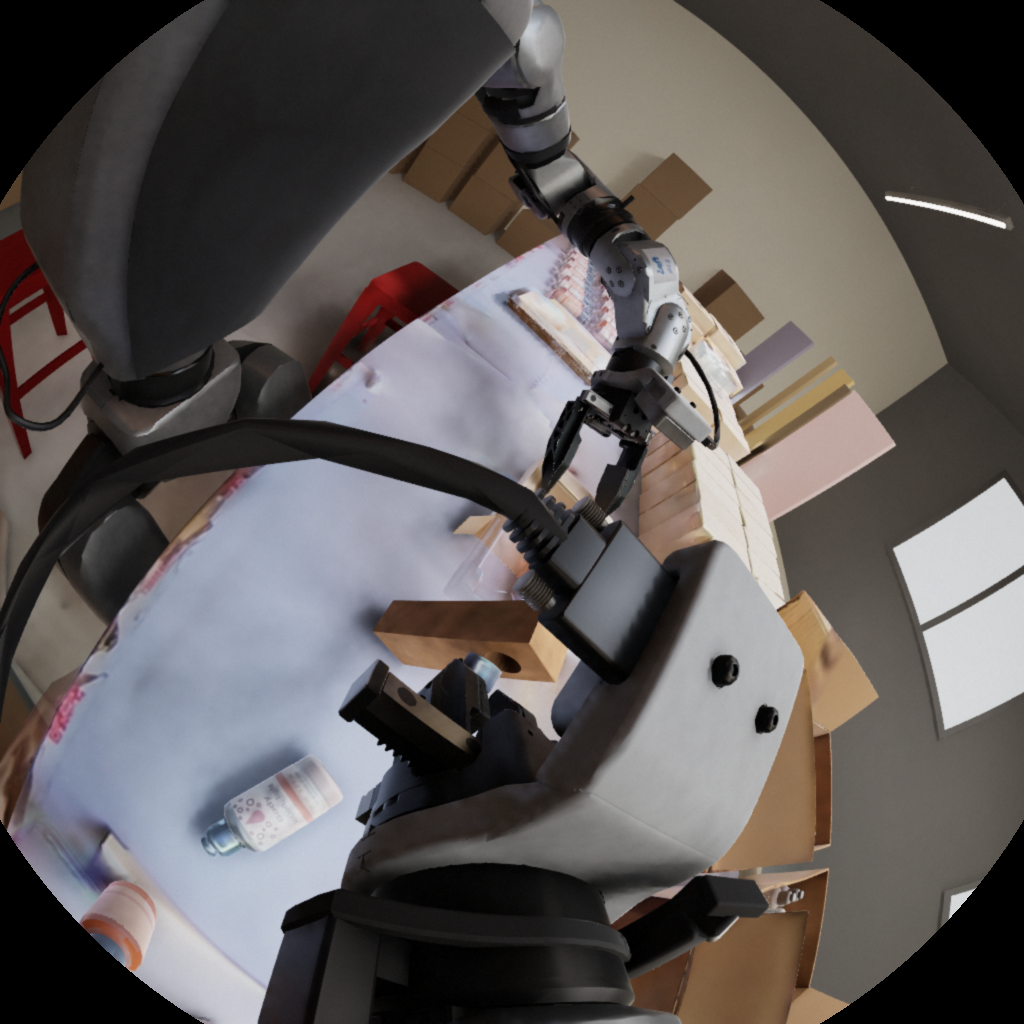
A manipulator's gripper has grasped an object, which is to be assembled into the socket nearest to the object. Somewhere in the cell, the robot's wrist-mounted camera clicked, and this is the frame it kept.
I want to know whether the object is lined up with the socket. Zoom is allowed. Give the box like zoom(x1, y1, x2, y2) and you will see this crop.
zoom(430, 590, 550, 710)
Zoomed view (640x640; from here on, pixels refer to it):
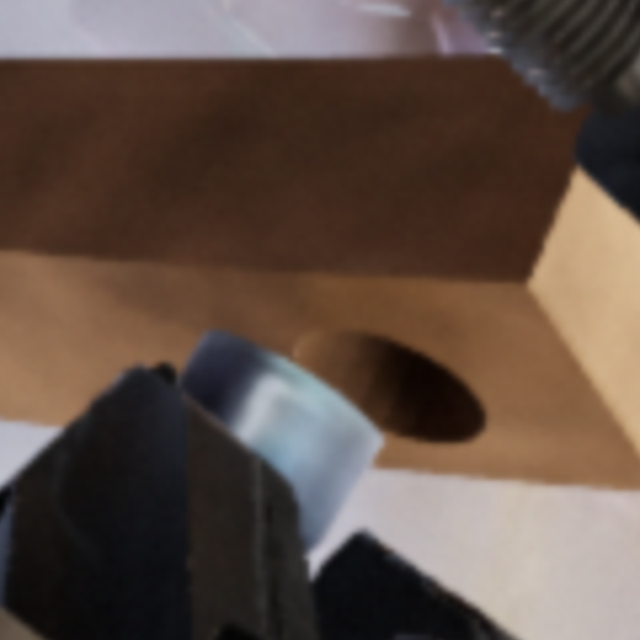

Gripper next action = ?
Swing the object's rear end 6° right and 13° toward the camera, pivoting on its leading end. Shift the object 7.5 mm right and 6.5 mm away from the camera. Then guide it straight in.

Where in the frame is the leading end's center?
[293, 388]

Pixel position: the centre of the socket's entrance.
[390, 388]

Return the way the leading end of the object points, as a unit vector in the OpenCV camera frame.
[0.49, -0.70, 0.52]

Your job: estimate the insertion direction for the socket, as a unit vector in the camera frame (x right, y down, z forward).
[0.35, -0.61, 0.72]

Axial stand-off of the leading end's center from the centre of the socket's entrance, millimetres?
7.0 mm

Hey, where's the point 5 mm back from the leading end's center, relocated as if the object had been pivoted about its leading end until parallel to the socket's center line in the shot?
[270, 436]

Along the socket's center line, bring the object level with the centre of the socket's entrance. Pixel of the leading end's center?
[325, 322]
